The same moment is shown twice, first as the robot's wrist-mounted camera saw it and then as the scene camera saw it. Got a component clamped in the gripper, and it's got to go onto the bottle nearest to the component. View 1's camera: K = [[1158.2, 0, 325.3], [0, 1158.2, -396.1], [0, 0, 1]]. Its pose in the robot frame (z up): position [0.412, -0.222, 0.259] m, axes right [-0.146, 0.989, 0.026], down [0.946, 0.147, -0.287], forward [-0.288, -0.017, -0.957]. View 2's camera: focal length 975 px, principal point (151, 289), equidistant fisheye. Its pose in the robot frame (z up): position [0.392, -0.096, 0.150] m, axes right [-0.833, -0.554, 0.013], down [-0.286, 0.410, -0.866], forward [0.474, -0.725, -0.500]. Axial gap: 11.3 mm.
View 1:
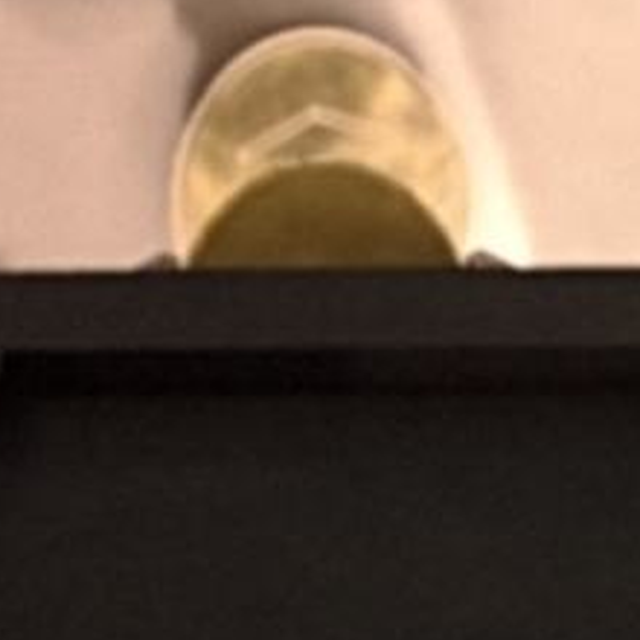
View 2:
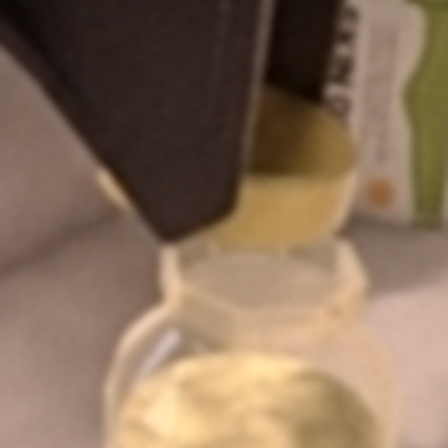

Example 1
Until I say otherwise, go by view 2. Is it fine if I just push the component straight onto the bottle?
No. Tilt the component's tail end 8 degrees to the left and 2 degrees further from the camera, pivoting on its leading end. Shift the component 6.7 mm to the right and 3.3 mm nearer to the camera. Then slide it straight on.
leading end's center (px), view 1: (321, 318)
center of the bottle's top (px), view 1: (327, 233)
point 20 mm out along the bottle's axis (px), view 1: (331, 271)
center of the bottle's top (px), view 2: (264, 263)
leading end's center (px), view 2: (224, 182)
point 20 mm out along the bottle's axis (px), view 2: (273, 138)
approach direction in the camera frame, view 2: [-0.01, 0.87, 0.50]
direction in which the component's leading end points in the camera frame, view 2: [-0.14, 0.83, 0.54]
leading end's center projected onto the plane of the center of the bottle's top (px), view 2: (220, 250)
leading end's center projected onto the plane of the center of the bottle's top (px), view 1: (320, 293)
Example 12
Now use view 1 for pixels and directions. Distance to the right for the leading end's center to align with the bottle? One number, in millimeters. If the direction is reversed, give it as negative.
1.0
